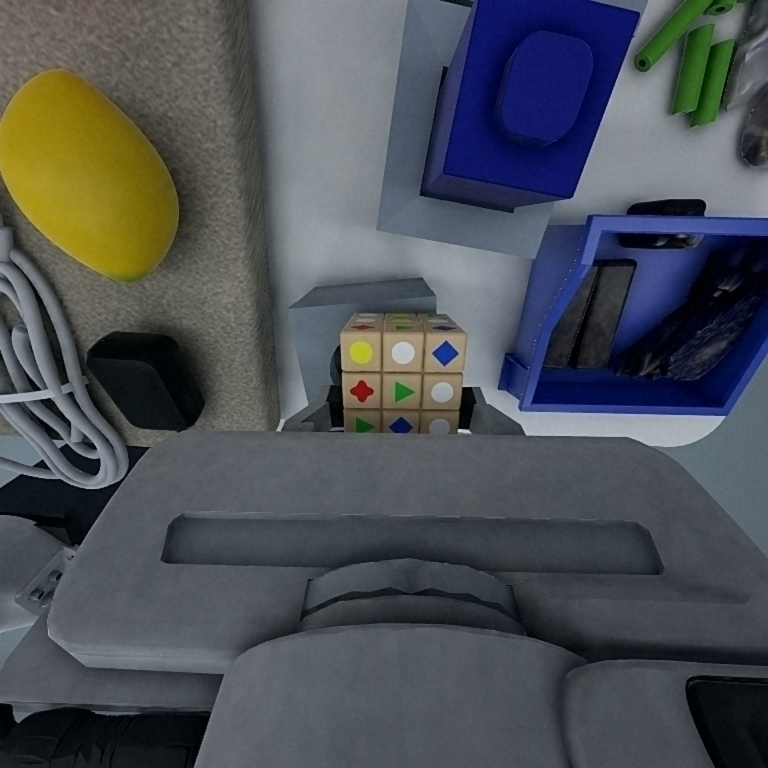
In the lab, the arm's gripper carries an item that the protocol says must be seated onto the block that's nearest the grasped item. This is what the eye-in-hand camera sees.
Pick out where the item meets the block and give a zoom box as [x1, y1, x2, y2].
[130, 70, 570, 510]
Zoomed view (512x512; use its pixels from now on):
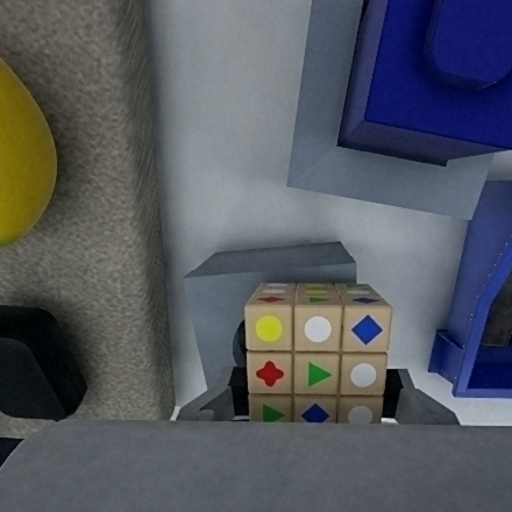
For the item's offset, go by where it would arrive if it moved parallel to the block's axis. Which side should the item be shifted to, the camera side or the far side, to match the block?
The far side, 11.9 mm.
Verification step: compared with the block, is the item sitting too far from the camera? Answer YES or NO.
NO
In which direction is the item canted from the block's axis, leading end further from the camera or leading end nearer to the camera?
further
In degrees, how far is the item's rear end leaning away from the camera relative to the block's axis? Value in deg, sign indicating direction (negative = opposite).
-5
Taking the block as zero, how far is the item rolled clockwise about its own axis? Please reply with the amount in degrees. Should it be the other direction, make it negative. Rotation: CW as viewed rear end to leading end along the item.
5
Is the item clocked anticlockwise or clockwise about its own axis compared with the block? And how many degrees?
clockwise, 5°
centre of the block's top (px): [277, 350]
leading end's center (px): [313, 335]
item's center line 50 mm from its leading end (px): [316, 368]
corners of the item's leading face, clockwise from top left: [260, 282], [369, 283], [361, 383], [263, 381]
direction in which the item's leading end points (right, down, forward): [0.02, -0.36, 0.93]
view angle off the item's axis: 16°
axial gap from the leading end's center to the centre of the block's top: 4.2 mm
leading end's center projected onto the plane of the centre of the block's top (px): [313, 332]
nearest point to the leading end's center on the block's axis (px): [277, 353]
